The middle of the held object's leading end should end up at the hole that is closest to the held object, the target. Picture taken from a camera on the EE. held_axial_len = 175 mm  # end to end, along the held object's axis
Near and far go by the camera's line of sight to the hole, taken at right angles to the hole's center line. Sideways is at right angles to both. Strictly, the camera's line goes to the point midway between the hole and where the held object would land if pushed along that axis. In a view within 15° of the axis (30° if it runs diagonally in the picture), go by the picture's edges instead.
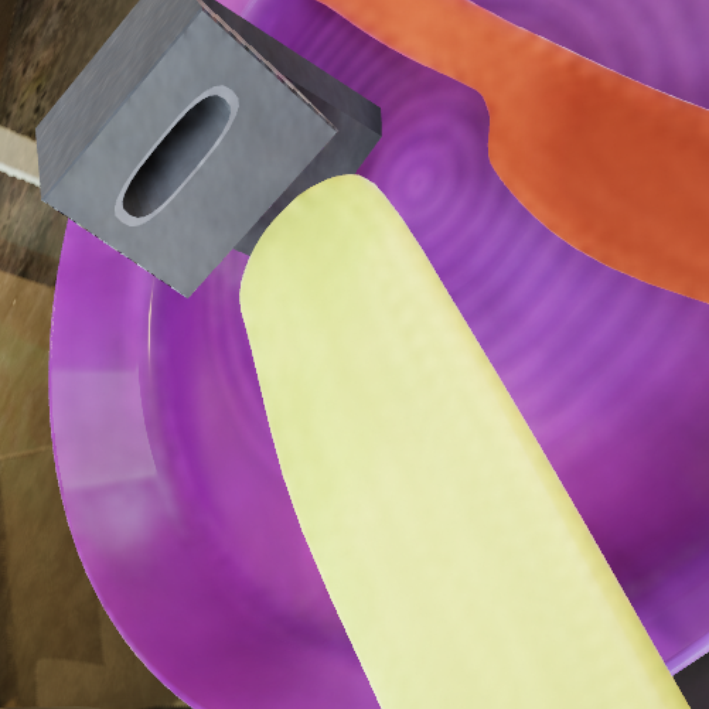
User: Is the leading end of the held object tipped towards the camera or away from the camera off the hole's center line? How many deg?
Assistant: 1 degree towards

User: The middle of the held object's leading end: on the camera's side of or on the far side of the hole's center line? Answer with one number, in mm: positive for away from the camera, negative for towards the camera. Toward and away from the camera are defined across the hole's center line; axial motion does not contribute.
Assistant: 0

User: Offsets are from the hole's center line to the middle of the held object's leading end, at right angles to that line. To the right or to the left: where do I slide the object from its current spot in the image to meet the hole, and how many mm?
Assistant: To the left, 8 mm

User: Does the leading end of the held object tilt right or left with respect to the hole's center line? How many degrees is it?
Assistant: 3 degrees right
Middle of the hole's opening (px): (176, 157)
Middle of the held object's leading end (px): (288, 216)
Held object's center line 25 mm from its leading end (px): (352, 345)
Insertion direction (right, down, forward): [-0.28, -0.48, 0.83]
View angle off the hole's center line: 22 degrees
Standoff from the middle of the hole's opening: 31 mm
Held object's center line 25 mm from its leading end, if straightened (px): (366, 333)
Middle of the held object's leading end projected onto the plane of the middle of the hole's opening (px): (227, 126)
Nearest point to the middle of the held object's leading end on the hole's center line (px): (222, 256)
